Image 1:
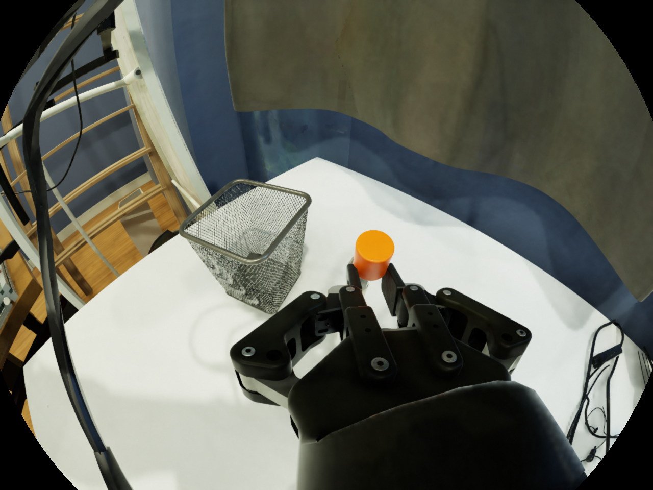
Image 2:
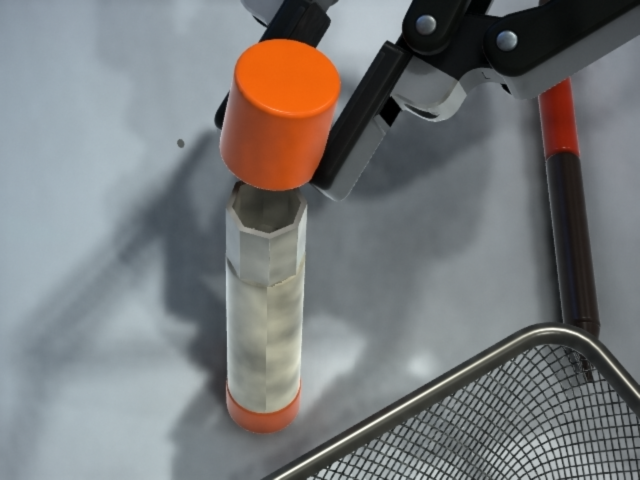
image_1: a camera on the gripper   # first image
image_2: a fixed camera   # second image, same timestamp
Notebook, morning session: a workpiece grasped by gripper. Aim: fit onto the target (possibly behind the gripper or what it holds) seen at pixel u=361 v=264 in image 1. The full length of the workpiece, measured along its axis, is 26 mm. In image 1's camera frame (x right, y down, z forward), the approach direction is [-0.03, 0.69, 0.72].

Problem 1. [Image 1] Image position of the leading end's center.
[370, 265]
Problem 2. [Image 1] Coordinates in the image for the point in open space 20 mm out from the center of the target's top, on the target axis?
[365, 246]
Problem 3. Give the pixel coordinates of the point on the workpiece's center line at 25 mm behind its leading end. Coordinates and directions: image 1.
[375, 246]
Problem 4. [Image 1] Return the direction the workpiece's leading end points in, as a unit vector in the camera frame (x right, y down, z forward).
[0.02, 0.55, 0.83]
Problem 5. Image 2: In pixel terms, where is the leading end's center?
[270, 153]
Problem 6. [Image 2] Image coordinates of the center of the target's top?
[266, 204]
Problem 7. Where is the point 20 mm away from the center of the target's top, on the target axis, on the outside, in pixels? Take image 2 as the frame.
[267, 155]
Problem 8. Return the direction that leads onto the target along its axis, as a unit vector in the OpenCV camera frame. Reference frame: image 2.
[-0.03, 0.54, 0.84]
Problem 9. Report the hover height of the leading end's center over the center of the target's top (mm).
8.4 mm
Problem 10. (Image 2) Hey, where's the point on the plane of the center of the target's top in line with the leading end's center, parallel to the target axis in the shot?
[269, 173]
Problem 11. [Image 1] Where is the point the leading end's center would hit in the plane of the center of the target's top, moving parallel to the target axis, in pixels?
[368, 272]
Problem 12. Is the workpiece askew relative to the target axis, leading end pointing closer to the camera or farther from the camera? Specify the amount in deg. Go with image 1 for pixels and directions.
farther, 11°
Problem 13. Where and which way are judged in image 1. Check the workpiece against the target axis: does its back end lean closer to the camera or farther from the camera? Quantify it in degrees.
closer, 11°
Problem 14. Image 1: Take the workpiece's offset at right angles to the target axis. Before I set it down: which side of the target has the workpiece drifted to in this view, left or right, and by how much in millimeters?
Right, 6.3 millimeters
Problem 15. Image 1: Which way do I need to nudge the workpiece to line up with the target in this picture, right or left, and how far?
Left, 6.3 mm
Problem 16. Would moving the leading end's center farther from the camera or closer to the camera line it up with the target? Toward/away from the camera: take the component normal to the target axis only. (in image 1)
farther
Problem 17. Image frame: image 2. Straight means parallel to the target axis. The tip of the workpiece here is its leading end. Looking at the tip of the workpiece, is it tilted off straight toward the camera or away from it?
Toward
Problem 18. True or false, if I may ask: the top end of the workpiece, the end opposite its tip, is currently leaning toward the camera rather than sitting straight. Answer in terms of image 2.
False
